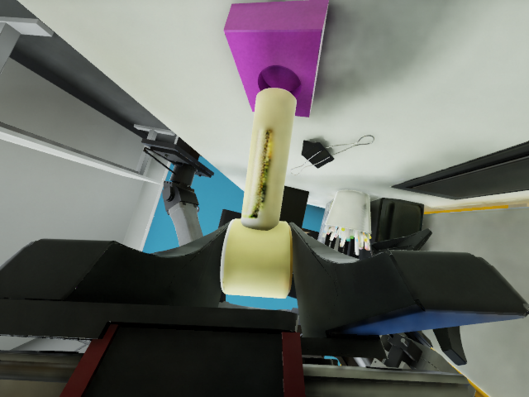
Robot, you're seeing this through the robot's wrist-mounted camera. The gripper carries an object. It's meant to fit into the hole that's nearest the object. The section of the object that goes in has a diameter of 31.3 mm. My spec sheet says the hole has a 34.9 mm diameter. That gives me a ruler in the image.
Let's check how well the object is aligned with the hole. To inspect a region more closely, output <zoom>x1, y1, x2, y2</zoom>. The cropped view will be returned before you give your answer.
<zoom>120, 0, 390, 270</zoom>
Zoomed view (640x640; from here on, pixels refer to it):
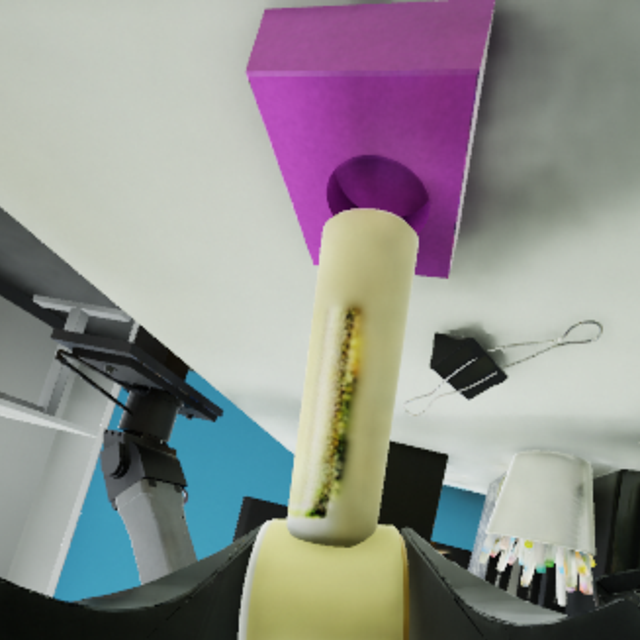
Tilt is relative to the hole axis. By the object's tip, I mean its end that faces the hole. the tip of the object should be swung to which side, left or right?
right
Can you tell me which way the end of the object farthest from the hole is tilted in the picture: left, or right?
Right
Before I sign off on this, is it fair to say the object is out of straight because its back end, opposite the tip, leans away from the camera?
Yes
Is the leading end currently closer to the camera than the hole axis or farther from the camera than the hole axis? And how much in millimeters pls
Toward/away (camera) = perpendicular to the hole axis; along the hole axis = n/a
2.7 mm closer
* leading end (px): [369, 231]
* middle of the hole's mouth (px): [377, 205]
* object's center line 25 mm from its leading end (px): [361, 311]
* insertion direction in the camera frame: [0.23, -0.96, 0.13]
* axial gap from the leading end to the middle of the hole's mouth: 11.9 mm
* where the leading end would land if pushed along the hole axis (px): [377, 198]
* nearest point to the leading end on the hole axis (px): [369, 237]
